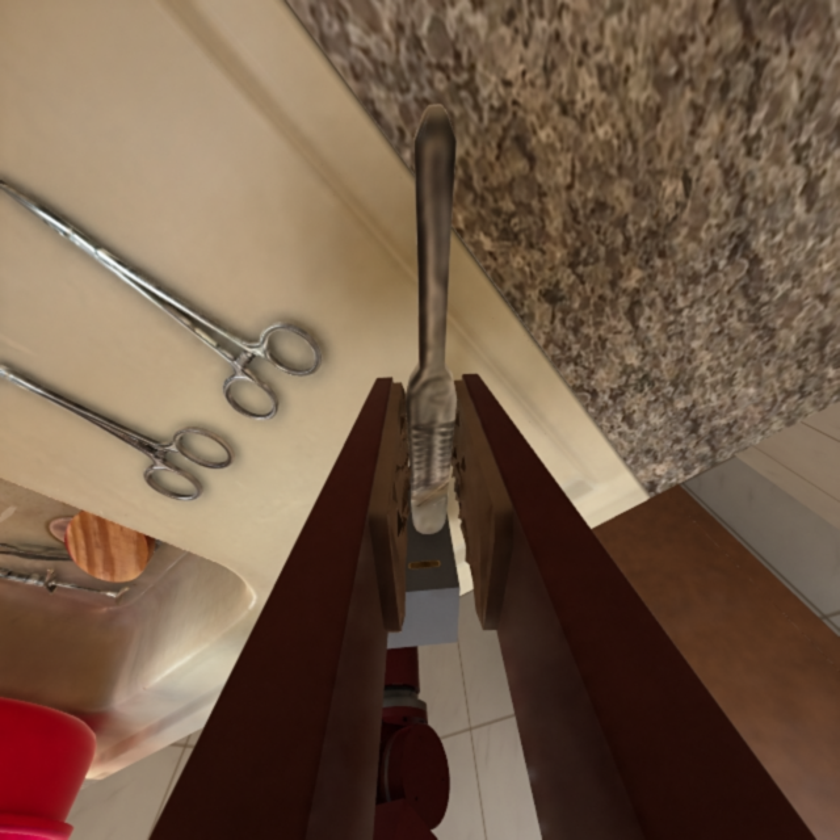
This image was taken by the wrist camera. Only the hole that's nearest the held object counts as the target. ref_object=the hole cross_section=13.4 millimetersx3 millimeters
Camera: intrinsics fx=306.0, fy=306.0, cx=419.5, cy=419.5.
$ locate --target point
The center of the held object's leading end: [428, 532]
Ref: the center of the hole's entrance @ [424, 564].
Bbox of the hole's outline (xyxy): [410, 560, 438, 568]
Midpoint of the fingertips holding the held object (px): [428, 425]
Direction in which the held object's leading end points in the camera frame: [0.02, 0.55, 0.83]
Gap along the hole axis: 19.0 mm
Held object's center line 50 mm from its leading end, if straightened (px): [424, 443]
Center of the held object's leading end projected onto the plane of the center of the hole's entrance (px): [430, 557]
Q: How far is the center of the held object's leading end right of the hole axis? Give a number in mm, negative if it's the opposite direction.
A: 2.8
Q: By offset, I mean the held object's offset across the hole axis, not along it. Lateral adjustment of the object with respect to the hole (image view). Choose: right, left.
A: Left
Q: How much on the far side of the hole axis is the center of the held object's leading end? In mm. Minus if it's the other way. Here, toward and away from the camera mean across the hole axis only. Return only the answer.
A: 3.4
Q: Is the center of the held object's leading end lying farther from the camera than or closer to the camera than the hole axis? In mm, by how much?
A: Farther, 3.4 mm
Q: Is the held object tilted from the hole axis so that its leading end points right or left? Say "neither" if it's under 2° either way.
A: neither
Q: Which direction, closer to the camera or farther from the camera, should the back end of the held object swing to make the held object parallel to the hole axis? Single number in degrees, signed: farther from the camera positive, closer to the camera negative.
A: 23
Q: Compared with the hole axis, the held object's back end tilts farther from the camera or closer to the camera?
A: Closer
